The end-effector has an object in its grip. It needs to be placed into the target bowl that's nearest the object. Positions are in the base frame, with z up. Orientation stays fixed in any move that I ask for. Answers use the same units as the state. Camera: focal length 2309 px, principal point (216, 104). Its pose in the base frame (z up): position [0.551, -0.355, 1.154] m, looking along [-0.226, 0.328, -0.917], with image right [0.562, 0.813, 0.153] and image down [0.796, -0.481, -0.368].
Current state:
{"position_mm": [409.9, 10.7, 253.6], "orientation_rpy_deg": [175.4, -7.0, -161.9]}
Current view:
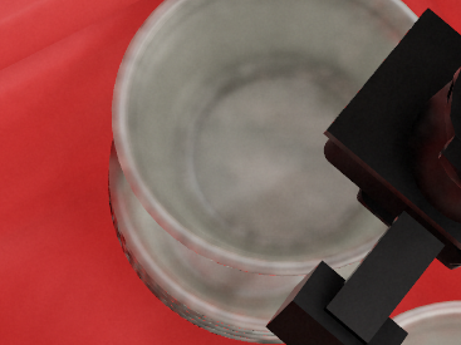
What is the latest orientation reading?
[175.4, -7.0, -161.9]
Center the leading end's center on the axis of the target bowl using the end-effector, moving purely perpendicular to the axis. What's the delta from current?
[-0.8, -0.7, 0.0]
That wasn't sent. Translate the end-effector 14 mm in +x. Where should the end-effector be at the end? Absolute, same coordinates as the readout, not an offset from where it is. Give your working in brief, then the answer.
Now at [409.9, 10.7, 253.6]
Move by [14.0, 0.0, 0.0]
x: 409.9 + 14.0 = 423.9
y: 10.7 + 0.0 = 10.7
z: 253.6 + 0.0 = 253.6
So: [423.9, 10.7, 253.6]
